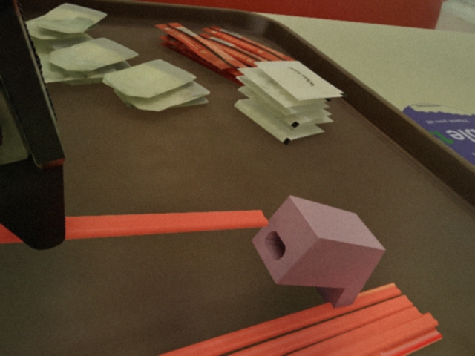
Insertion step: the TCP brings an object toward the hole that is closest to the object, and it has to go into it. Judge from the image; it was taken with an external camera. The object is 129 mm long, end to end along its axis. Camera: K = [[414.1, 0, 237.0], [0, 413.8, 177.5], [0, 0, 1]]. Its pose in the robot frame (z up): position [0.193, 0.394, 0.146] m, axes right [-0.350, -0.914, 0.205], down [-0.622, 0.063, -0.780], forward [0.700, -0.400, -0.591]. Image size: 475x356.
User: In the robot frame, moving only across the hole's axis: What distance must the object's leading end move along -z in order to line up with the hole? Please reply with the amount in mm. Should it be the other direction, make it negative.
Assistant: +7.0
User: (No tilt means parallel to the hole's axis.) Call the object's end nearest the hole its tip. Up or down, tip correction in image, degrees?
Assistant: Down 11°
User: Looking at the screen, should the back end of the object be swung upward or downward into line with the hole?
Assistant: upward
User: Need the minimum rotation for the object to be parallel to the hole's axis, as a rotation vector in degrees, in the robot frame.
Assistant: [13, 1, -1]
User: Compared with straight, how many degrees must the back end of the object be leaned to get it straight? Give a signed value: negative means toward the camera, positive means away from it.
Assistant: -8°
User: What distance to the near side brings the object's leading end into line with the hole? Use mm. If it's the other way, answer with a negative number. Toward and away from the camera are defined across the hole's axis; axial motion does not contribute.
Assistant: -1.6
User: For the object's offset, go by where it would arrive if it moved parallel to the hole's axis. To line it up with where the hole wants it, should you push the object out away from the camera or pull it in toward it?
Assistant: Push out
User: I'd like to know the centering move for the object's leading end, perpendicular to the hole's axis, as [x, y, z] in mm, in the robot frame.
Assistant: [-4.0, 2.7, -7.0]
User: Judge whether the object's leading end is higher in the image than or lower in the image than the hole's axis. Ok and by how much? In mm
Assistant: 8.4 mm higher
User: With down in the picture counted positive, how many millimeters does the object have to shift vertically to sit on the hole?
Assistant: 8.4 mm
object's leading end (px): (263, 218)
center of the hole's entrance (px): (274, 245)
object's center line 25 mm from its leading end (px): (197, 221)
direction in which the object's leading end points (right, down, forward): [0.83, 0.02, 0.56]
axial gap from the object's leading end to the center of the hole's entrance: 9.8 mm
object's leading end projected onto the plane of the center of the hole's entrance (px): (282, 222)
